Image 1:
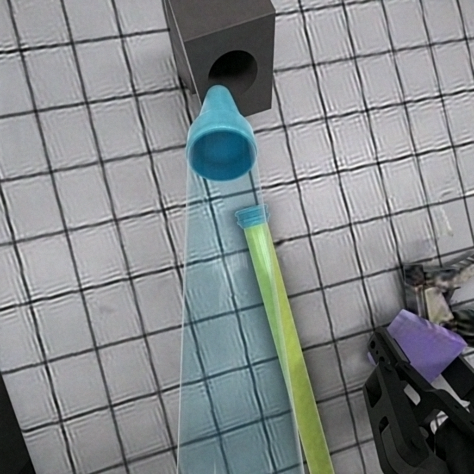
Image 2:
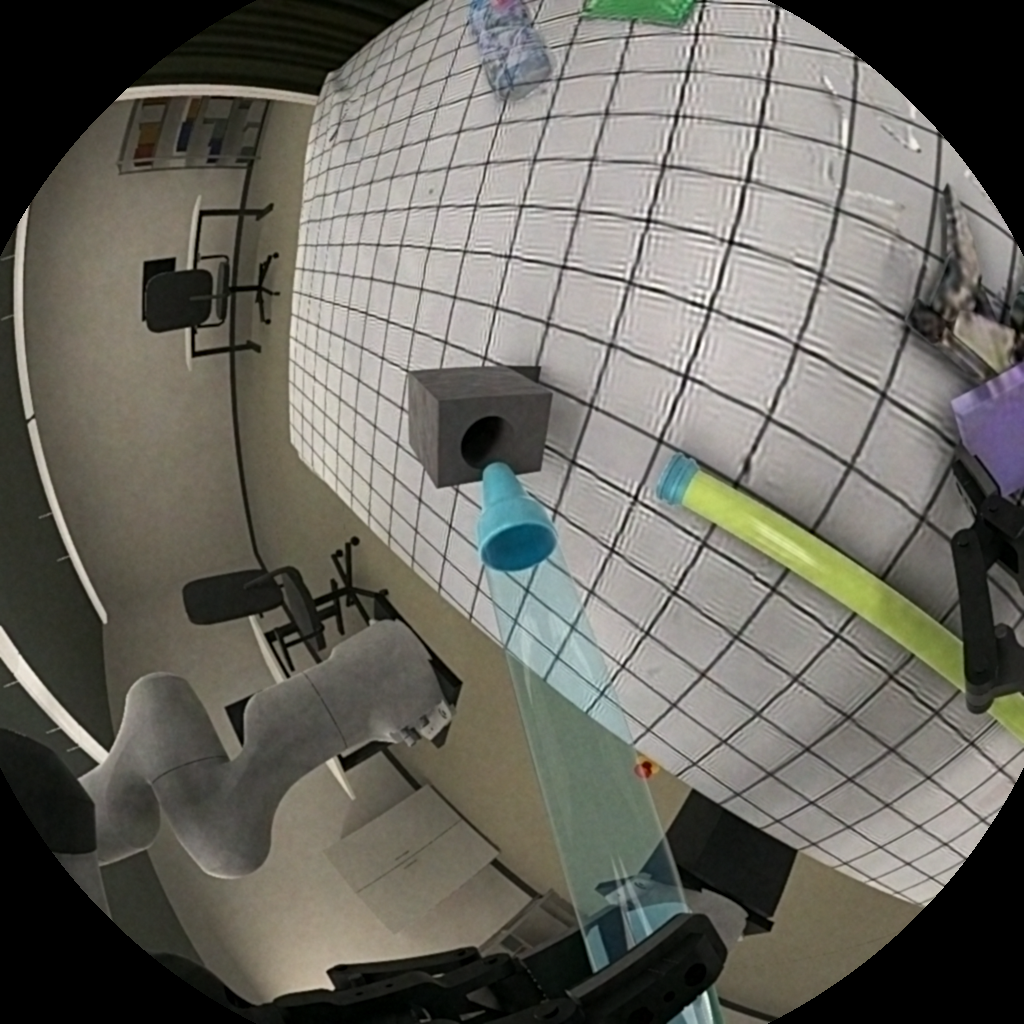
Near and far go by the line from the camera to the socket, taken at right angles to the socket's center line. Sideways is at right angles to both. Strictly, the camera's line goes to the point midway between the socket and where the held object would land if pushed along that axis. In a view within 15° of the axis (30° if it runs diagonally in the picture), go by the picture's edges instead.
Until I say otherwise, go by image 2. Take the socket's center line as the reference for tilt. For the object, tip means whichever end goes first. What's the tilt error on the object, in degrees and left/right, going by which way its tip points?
17° right

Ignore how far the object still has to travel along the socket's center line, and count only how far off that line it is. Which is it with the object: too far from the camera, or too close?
Too far from the camera, 8.6 mm.

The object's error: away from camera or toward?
Away from the camera.
